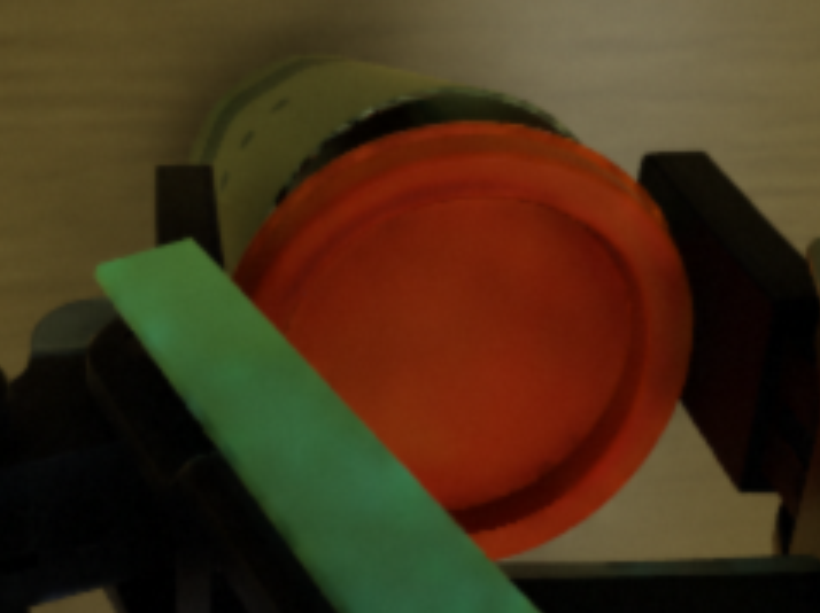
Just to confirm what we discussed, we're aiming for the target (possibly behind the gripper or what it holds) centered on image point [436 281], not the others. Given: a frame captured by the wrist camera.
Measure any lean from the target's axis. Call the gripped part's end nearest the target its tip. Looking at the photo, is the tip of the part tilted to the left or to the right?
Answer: To the right.
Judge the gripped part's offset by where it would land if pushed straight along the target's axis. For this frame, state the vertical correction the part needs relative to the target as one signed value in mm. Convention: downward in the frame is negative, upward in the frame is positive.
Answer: +4.4 mm
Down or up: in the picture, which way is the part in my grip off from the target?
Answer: down
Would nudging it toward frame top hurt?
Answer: No
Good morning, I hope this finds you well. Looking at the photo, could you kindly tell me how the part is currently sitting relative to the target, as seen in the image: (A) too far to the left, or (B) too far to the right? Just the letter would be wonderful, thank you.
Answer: A
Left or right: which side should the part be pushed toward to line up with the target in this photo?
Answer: right
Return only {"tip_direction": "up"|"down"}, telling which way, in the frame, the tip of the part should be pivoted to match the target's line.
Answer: {"tip_direction": "down"}
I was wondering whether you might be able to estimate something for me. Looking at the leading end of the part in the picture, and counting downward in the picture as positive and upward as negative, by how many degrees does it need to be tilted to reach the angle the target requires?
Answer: +7°
